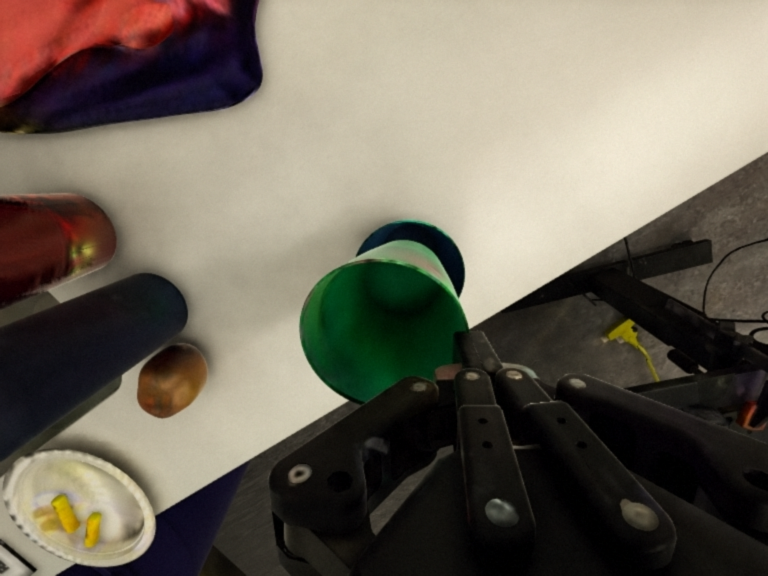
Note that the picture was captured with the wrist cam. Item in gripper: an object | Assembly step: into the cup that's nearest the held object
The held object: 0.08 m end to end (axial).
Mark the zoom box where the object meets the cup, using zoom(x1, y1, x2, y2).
zoom(280, 170, 480, 370)
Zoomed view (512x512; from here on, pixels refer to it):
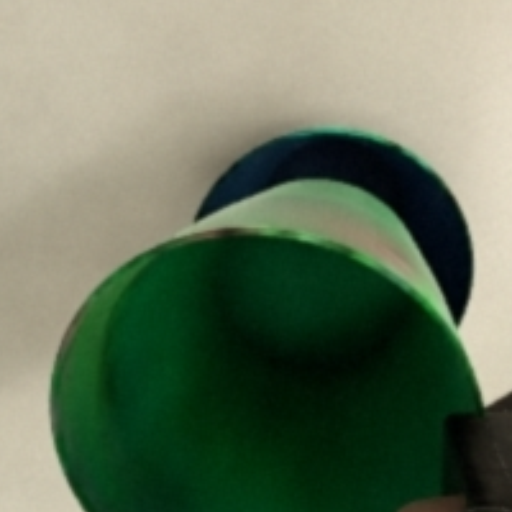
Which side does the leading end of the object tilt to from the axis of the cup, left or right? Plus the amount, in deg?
5° right
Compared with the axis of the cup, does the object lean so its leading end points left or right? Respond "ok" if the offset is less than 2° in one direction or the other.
Right
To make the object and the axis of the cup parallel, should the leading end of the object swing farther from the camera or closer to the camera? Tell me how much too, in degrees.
4° farther
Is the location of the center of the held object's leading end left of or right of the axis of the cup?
Left
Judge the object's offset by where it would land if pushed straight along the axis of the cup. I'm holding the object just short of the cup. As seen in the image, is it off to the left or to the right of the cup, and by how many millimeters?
To the left, 3 mm
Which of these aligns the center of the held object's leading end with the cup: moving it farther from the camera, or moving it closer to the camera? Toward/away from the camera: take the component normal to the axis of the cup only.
Farther
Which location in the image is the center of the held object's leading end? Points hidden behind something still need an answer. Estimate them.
x=317, y=278
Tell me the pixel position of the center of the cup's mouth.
x=328, y=273
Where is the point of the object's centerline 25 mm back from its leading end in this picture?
x=304, y=317
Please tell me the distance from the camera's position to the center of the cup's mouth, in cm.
26.9 cm
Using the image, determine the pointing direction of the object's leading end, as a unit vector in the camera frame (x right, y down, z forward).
[0.16, -0.38, 0.91]
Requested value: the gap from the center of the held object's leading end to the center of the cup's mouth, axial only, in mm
21
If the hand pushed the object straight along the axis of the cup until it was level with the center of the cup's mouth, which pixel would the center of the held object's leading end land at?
x=318, y=256
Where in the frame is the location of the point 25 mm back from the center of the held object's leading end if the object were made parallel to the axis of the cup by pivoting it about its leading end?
x=315, y=310
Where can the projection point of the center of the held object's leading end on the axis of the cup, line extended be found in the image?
x=327, y=297
